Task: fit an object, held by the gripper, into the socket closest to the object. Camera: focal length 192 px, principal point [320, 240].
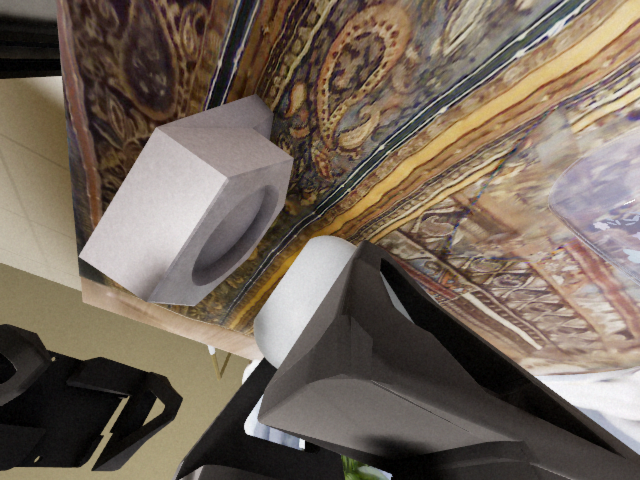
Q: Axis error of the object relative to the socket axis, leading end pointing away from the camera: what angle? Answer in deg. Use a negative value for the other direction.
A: 0
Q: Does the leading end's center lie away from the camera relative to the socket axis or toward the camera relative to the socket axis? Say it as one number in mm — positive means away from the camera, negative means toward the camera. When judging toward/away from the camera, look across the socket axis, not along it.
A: -8
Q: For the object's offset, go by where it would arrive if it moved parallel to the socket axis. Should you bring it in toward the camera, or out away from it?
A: Out away from it
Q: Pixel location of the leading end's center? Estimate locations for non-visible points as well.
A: [283, 277]
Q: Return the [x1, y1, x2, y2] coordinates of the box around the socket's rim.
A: [191, 184, 278, 285]
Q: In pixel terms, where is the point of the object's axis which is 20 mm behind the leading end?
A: [315, 298]
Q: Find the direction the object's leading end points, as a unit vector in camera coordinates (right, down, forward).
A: [-0.82, -0.57, -0.04]
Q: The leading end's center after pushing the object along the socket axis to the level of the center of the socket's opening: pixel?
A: [232, 241]
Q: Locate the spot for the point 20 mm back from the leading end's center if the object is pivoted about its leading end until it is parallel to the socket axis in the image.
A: [315, 299]
